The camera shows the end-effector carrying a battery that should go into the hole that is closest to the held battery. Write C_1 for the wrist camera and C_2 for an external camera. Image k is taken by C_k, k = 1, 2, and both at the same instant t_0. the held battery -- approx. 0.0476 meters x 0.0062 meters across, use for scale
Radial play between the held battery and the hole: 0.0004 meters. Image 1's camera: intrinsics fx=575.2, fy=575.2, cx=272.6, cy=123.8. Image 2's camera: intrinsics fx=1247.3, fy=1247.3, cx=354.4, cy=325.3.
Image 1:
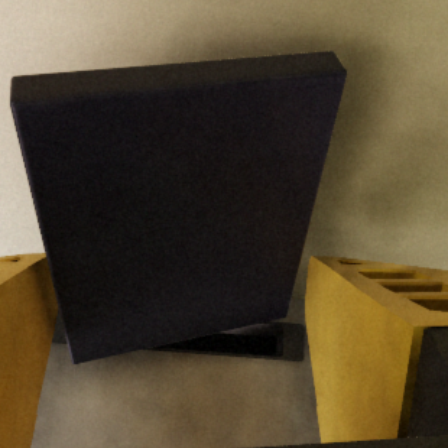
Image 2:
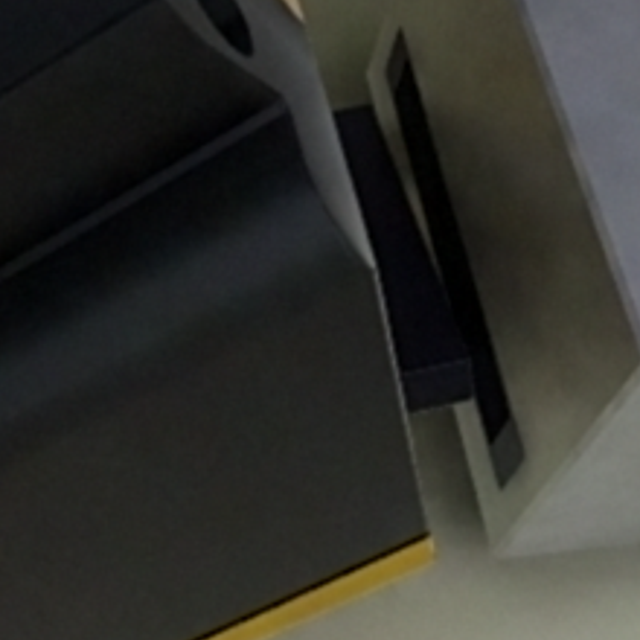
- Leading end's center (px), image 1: [183, 328]
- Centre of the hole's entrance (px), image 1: [178, 332]
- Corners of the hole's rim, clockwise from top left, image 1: [73, 308], [283, 325], [282, 357], [66, 340]
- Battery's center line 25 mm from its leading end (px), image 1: [184, 262]
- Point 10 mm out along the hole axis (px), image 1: [178, 321]
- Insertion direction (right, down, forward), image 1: [-0.13, 0.54, 0.83]
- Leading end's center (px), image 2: [418, 234]
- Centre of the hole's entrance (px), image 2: [446, 239]
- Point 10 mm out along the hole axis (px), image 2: [360, 242]
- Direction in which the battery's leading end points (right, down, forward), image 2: [0.98, -0.21, 0.06]
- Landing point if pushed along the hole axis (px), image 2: [443, 233]
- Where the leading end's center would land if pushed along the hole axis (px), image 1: [183, 331]
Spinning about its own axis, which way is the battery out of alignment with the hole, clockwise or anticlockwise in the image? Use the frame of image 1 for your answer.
It's out anticlockwise.
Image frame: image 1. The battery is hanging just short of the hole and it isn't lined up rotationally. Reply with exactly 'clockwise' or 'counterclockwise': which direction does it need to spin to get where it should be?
clockwise
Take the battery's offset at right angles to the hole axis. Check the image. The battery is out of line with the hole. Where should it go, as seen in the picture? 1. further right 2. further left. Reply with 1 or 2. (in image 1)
2
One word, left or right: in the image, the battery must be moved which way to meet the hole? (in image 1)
left
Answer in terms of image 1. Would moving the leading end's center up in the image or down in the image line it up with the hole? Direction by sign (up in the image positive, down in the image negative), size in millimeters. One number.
0
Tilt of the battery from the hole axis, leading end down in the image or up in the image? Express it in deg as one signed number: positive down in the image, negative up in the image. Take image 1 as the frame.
16
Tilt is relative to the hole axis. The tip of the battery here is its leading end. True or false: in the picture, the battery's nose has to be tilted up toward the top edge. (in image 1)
True
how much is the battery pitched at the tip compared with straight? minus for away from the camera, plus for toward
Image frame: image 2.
+12°
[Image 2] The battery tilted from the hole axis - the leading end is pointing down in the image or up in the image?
Up
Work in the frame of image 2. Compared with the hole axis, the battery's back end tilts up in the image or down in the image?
Down
